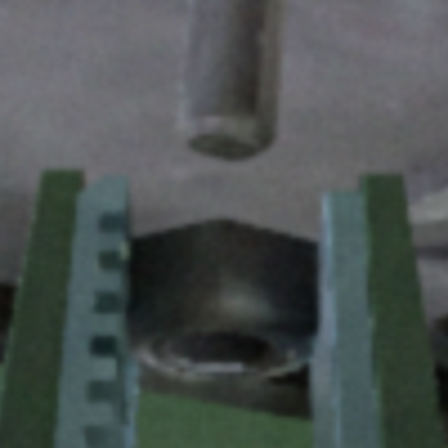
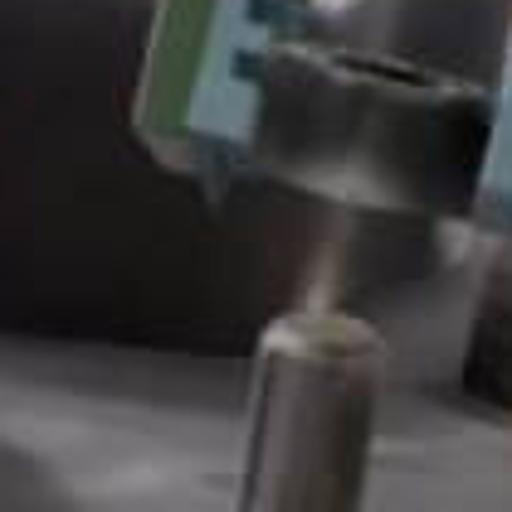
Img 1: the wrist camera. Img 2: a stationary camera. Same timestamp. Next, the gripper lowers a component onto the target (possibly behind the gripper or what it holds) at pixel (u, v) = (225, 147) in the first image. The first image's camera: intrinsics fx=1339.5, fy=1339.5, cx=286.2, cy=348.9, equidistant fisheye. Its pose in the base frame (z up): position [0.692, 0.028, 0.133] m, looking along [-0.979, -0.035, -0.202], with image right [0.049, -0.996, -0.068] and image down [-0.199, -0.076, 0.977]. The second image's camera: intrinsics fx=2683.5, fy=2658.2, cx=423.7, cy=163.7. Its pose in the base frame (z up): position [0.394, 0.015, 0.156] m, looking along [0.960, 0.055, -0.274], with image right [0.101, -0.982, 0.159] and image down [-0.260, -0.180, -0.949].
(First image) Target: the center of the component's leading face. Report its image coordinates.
(221, 263)

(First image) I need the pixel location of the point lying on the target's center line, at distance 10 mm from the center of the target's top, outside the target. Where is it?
(216, 252)

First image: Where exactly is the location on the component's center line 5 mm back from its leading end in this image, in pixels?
(220, 316)

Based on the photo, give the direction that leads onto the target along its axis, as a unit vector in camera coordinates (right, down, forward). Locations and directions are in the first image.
[0.07, -0.98, 0.20]

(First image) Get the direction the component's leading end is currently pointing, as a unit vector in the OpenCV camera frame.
[-0.01, -0.94, 0.33]

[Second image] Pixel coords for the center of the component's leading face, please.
(359, 183)

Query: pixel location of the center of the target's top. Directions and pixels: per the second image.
(327, 328)

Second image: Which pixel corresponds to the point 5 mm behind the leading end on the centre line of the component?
(375, 117)

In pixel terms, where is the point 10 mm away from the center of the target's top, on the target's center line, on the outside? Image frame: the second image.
(348, 199)

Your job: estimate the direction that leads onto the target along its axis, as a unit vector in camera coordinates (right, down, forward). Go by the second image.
[-0.16, 0.95, 0.27]

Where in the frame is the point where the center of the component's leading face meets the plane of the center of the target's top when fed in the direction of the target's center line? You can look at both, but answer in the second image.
(335, 327)

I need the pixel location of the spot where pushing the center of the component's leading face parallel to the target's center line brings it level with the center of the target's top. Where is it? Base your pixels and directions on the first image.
(230, 145)

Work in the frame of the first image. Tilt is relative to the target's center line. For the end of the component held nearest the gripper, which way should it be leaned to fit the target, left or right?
left

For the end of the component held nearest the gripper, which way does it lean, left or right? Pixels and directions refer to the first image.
right

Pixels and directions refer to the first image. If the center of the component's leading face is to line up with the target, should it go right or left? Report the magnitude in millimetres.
left, 0.5 mm

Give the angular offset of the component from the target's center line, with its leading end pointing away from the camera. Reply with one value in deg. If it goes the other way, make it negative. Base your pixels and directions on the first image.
+8.2

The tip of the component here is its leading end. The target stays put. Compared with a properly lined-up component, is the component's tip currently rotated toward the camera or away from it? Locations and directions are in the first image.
The tip is rotated 8.2° away from the camera.

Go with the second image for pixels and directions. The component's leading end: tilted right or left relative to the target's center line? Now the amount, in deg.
left, 4.4°
